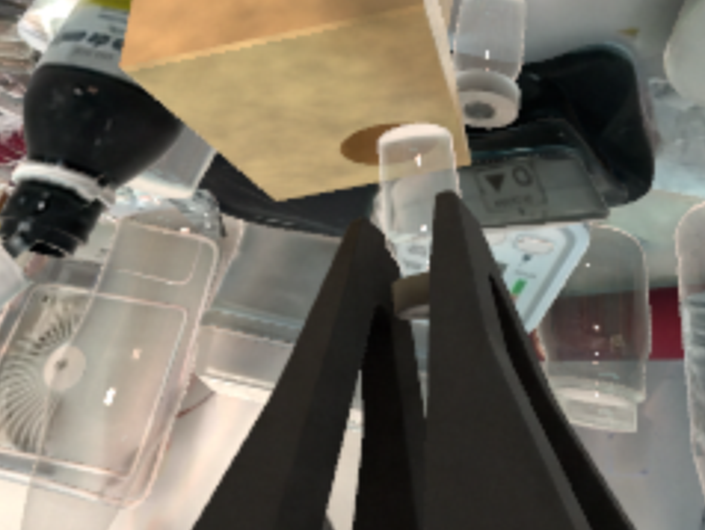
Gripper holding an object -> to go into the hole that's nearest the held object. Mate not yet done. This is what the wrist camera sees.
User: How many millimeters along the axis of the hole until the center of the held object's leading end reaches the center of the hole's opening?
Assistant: 0.5 mm

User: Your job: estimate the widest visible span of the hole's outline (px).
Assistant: 98

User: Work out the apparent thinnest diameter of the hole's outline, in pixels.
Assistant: 41

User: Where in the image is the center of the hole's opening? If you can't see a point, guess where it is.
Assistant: (389, 145)

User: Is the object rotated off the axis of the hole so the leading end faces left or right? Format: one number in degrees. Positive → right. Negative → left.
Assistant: 1.0

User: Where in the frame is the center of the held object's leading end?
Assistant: (414, 140)

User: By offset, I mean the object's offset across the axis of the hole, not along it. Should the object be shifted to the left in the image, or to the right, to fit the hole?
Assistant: It should be shifted to the left.

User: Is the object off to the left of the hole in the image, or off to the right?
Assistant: It's off to the right.

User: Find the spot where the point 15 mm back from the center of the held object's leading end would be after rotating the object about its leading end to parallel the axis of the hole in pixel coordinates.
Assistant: (423, 209)

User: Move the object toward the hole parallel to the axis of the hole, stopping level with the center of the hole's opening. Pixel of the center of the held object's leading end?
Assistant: (414, 138)

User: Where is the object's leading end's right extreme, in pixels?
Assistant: (451, 136)
